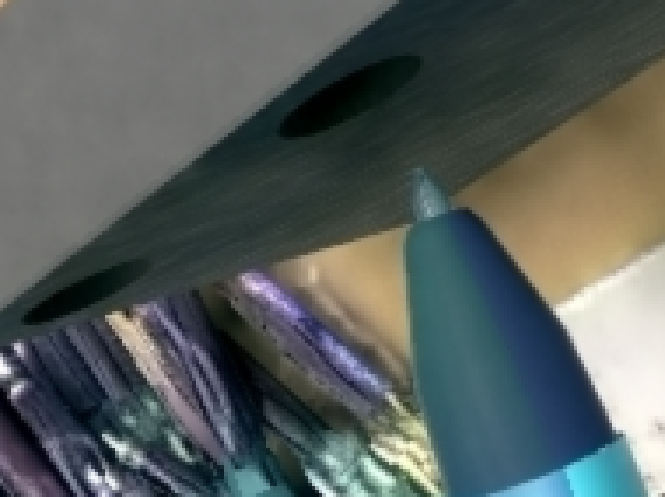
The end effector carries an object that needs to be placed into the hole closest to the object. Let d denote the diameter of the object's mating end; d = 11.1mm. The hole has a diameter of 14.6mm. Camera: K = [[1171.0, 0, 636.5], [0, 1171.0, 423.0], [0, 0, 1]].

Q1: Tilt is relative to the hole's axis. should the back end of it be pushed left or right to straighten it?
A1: right
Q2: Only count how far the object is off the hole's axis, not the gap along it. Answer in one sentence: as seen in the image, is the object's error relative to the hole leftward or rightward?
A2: Its error is rightward.
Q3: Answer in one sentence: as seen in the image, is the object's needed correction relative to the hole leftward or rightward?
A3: Its needed correction is leftward.
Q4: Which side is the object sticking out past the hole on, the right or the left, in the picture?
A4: right
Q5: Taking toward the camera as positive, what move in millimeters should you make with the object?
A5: 6.8 mm
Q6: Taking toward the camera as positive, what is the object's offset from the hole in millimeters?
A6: -6.8 mm
